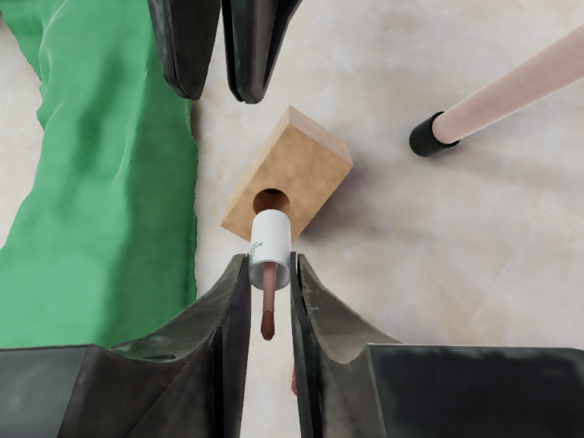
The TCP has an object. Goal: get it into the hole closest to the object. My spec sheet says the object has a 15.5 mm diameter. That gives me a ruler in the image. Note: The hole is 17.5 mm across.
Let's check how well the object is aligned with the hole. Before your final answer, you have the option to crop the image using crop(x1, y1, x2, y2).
crop(170, 140, 370, 340)
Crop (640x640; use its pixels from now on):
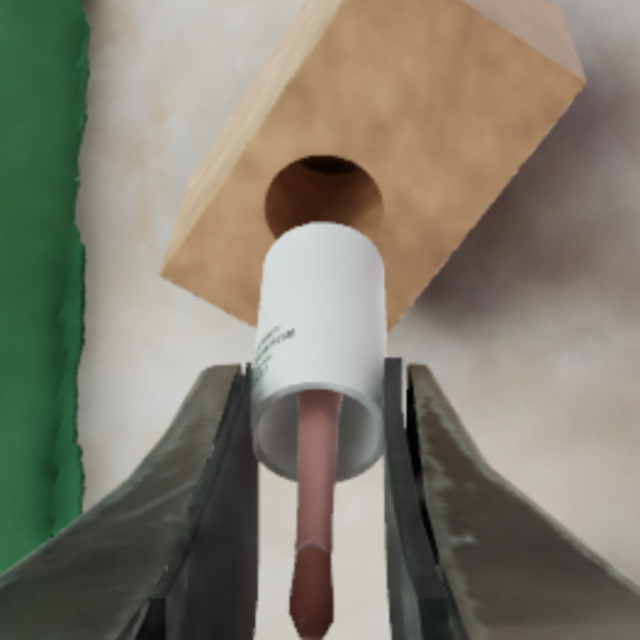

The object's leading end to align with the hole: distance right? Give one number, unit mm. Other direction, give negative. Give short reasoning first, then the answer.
Leading end at [324, 269], hole at [324, 209]
Gap along the axis ≈ 23.8 mm
Pushed straight in, it lands at [331, 187]
Its miss has a component of 5.5 px right
Scale that way ≈ 6.88 px/mm
Offset = 5.5 / 6.88 = 0.8 mm
Answer: -0.8

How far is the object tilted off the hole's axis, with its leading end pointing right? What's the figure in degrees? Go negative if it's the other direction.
-2

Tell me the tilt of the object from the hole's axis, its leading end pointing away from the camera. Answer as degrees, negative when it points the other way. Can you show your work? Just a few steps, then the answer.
If it were straight, the object would be seen about 30° from end-on
It's seen about 36° from end-on
Its rear end leans 36 - 30 = 6° farther from the camera, so its leading end points closer to the camera
Answer: -6

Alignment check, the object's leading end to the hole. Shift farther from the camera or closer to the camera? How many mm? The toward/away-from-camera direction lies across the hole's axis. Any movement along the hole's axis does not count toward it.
farther, 3.6 mm
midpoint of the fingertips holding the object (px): [317, 353]
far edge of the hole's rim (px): [319, 261]
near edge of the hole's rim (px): [329, 155]
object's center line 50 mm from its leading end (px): [313, 568]
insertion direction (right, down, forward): [0.00, -0.49, 0.87]
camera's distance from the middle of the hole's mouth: 19.0 cm
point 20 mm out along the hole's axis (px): [317, 278]
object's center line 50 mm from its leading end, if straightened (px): [300, 529]
